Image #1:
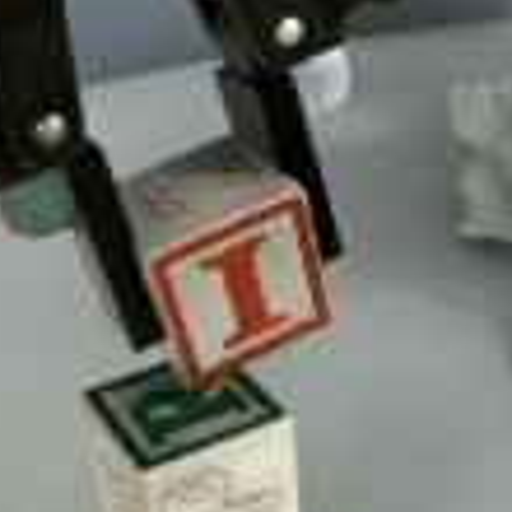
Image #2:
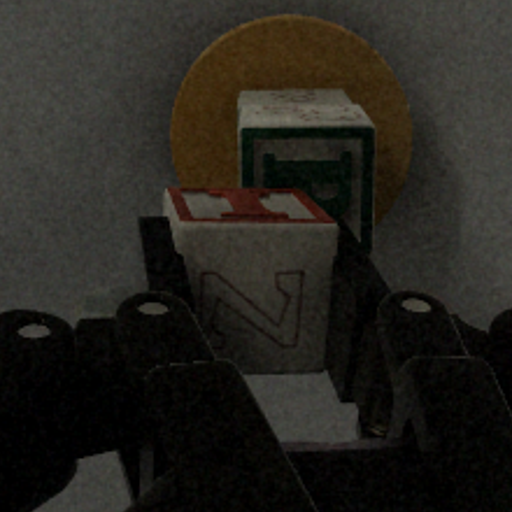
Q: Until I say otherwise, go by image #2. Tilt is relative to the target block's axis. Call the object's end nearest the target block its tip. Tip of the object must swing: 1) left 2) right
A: 2
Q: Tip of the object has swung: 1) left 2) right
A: 1
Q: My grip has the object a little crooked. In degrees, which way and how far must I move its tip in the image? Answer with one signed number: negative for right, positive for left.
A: -11°
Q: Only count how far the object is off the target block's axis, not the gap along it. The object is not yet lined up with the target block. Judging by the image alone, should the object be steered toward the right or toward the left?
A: Toward the right
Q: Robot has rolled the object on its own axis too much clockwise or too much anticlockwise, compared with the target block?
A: clockwise
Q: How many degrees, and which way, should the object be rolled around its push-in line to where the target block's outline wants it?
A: 4° counterclockwise.
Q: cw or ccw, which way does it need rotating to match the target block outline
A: ccw
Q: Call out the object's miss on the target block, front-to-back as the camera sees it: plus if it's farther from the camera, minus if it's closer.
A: +12.3 mm
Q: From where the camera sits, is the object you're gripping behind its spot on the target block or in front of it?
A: Behind
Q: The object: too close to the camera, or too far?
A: Too far
